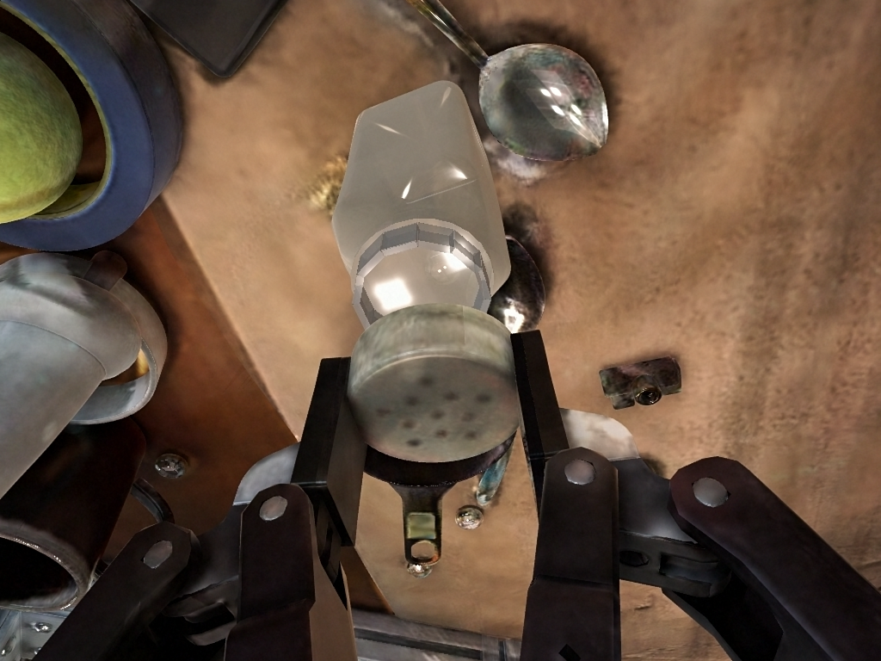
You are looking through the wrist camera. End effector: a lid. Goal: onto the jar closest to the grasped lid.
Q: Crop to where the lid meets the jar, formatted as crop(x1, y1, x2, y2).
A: crop(260, 190, 530, 460)
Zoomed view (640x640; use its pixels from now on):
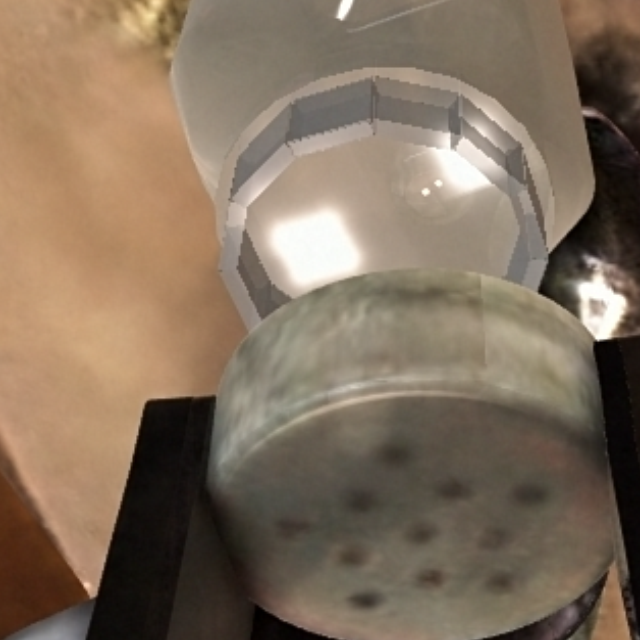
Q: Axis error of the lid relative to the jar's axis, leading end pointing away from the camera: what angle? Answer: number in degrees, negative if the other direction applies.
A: -6.8
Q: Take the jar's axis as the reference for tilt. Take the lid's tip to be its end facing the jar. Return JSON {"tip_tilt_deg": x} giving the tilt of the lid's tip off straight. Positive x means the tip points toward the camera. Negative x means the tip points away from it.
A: {"tip_tilt_deg": 6.8}
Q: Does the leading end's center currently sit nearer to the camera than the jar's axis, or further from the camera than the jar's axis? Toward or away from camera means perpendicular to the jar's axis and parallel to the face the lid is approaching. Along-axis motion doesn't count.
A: Further
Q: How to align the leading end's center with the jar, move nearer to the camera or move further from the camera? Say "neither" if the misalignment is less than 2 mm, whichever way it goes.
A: Nearer
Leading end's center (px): (417, 408)
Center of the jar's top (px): (382, 264)
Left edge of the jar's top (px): (218, 261)
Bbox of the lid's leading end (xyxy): [217, 262, 617, 525]
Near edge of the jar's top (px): (383, 119)
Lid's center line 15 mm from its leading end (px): (418, 527)
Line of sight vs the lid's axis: 48.6°
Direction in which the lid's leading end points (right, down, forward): [-0.02, -0.71, 0.70]
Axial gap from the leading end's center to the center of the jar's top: 15 mm
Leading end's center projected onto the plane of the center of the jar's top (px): (417, 318)
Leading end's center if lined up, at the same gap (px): (380, 351)
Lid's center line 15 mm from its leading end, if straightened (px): (417, 514)
